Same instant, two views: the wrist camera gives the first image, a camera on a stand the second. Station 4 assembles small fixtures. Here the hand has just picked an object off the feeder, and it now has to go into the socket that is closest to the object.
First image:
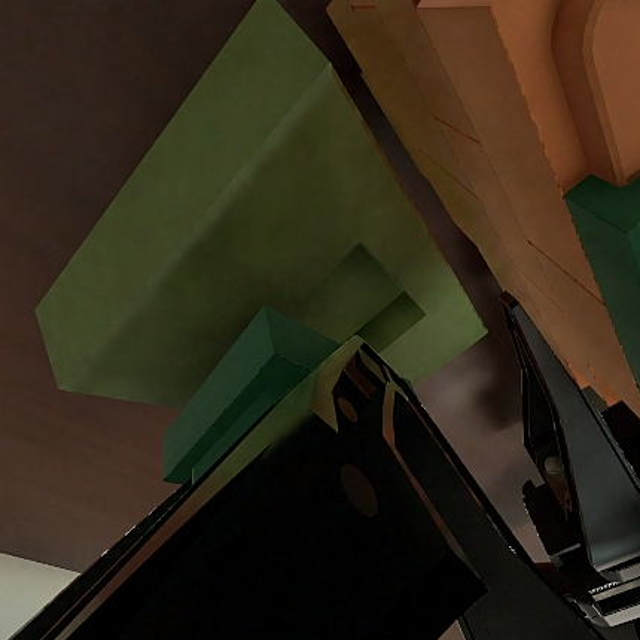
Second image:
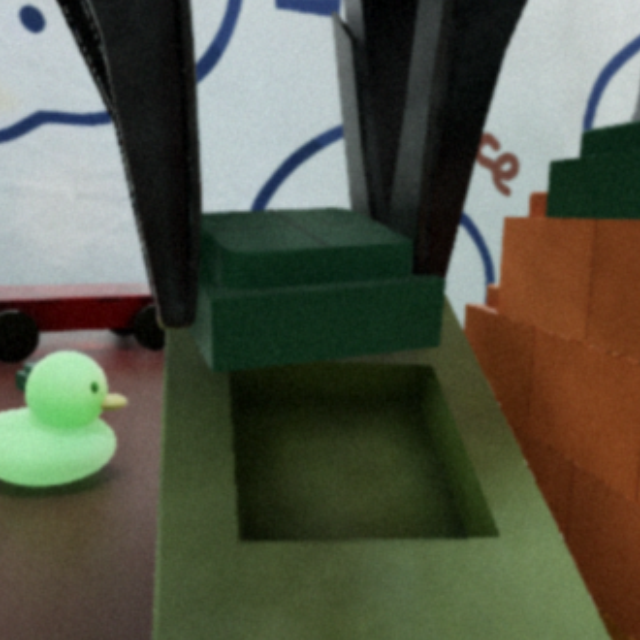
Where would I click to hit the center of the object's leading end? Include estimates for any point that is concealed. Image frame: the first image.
x=289, y=407
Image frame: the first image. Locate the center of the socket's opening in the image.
x=331, y=343
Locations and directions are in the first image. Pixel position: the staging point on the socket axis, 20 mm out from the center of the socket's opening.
x=380, y=424
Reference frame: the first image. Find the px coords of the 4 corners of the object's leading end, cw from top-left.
x=264, y=304, x=411, y=380, x=304, y=468, x=162, y=434
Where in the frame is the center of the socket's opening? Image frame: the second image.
x=351, y=439
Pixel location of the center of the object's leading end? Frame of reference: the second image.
x=293, y=320
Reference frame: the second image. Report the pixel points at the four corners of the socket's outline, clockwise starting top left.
x=227, y=358, x=432, y=365, x=501, y=537, x=239, y=542
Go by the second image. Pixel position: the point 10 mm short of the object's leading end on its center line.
x=295, y=254
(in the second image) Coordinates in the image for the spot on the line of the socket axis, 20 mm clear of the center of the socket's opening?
x=380, y=332
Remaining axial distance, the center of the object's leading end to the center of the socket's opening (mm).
11.7 mm
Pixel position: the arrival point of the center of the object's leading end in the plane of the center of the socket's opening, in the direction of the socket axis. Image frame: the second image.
x=283, y=379
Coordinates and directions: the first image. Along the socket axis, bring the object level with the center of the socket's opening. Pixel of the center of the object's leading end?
x=262, y=356
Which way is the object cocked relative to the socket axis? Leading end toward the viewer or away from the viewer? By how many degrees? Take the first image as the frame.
15.4° away
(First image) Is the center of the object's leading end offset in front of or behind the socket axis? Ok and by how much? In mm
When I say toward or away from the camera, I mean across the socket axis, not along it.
8.5 mm in front
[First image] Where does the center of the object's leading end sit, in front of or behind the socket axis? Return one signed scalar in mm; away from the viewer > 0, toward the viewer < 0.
-8.5
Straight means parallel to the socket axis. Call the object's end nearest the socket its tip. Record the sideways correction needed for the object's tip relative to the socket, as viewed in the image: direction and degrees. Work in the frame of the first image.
Left, 11.0°
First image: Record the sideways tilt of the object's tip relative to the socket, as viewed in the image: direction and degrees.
Right, 11.0°
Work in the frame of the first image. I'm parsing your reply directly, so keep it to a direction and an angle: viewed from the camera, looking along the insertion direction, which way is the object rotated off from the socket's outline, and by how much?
counterclockwise 10.7°
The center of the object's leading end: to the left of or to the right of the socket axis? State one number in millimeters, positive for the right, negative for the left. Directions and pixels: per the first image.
-12.7
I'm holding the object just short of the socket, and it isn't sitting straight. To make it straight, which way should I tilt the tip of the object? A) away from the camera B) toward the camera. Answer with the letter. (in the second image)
A
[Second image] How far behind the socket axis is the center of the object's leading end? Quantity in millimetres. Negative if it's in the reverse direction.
+9.5
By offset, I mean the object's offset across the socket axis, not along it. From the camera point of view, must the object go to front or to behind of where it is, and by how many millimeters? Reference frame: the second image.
To front, 9.5 mm
